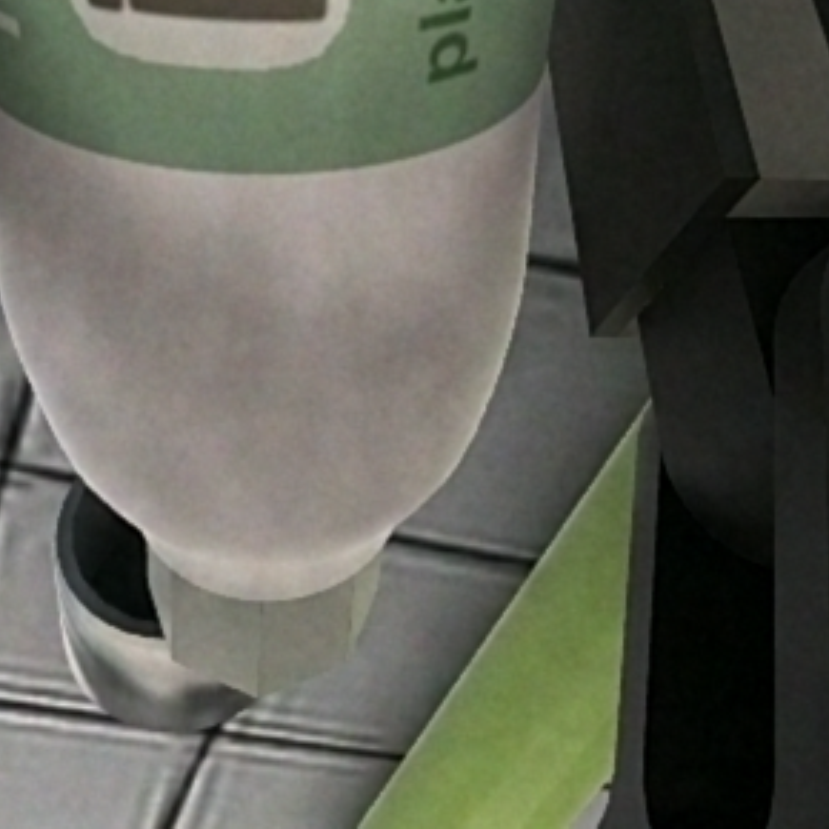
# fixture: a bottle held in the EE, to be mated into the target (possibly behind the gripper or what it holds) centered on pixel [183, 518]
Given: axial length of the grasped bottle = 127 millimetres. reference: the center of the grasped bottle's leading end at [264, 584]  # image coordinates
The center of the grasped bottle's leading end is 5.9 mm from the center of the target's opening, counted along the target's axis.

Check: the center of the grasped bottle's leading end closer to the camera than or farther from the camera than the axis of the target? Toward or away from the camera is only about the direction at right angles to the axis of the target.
closer
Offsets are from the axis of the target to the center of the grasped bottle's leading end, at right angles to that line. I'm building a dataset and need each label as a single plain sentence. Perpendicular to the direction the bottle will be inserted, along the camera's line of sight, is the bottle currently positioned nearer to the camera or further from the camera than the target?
It is positioned nearer to the camera.
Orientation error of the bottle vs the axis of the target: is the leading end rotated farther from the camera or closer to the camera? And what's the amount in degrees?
closer, 4°
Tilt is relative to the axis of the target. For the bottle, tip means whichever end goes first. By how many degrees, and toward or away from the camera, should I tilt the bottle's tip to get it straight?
4 degrees, away from the camera.
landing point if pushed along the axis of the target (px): [264, 626]
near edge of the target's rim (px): [183, 624]
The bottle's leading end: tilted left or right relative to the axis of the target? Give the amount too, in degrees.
left, 1°
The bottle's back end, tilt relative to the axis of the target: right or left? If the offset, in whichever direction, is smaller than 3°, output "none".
none
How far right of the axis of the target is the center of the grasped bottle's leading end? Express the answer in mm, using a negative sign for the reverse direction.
7.3
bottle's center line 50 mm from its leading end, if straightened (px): [261, 101]
